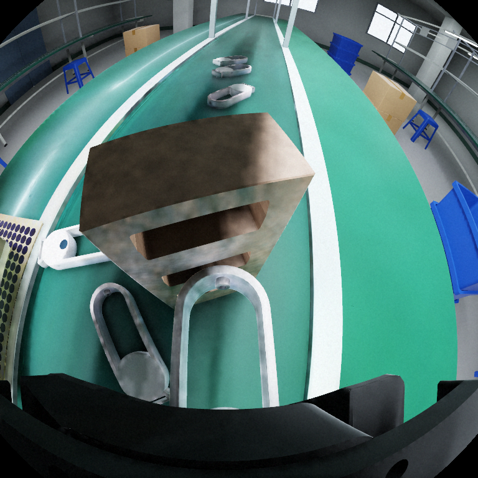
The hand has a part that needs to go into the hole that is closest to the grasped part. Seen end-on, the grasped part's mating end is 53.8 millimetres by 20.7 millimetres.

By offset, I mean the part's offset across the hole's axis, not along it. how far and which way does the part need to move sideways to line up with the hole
9.0 mm left
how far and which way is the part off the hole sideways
9.0 mm right
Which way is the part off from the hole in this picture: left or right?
right
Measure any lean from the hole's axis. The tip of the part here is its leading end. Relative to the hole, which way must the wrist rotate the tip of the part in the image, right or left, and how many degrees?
Left, 17 degrees
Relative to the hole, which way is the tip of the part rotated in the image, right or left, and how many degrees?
Right, 17 degrees
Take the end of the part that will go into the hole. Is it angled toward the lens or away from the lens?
Away from the lens
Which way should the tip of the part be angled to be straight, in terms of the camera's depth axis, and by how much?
Toward the camera, 14°
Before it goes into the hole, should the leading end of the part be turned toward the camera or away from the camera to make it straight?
toward
